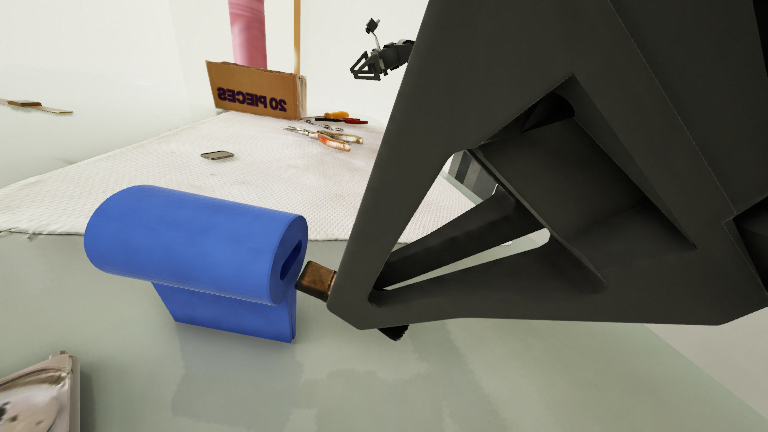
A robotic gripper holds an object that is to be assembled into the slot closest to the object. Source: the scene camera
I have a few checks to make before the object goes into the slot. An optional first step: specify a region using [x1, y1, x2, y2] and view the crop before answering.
[230, 200, 360, 330]
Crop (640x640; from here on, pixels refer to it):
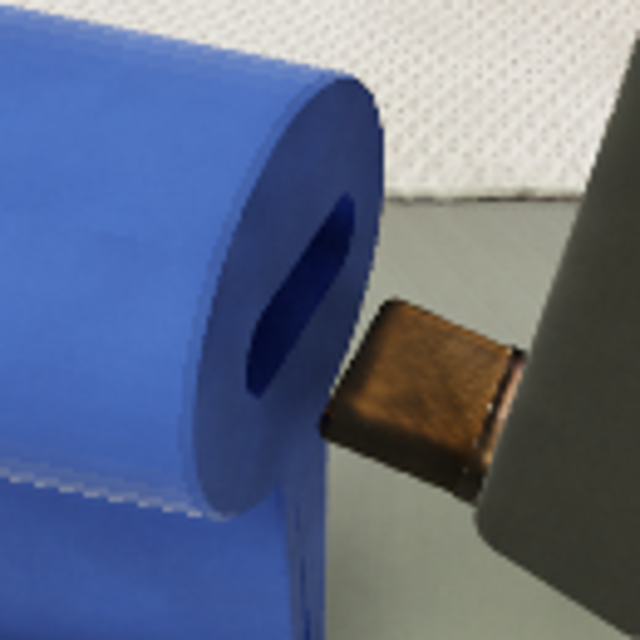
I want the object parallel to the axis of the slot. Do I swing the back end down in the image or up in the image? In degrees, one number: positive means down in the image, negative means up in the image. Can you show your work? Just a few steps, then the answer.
Leading end at x=351, y=359
10 mm back along its center line: x=489, y=419
If it were straight, that would be at x=499, y=388
The difference has a component of 33.7 px down in the image
At about 15.59 px/mm, that's 33.7 / 15.59 = 2.2 mm
Its back end leans asin(2.2 / 10) = 13° that way, so its leading end points up in the image
Answer: -13
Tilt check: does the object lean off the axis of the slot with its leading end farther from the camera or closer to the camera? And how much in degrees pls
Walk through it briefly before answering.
If it were straight, the object would be seen about 75° from end-on
It's seen about 89° from end-on
Its back end leans 89 - 75 = 14° farther from the camera, so its leading end points closer to the camera
Answer: closer, 14°
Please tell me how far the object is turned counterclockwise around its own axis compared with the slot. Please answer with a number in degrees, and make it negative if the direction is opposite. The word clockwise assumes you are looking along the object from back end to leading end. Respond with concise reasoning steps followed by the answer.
Across its leading end, its midline runs from x=315, y=425 to x=382, y=302
Matched to the slot, that would run from x=313, y=428 to x=384, y=298
So it's rolled about 3° clockwise
Answer: -3
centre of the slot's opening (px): x=305, y=288
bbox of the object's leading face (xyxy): [311, 293, 387, 434]
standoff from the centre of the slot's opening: 3.3 mm
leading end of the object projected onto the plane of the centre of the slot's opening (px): x=302, y=349
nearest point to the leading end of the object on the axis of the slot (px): x=355, y=298
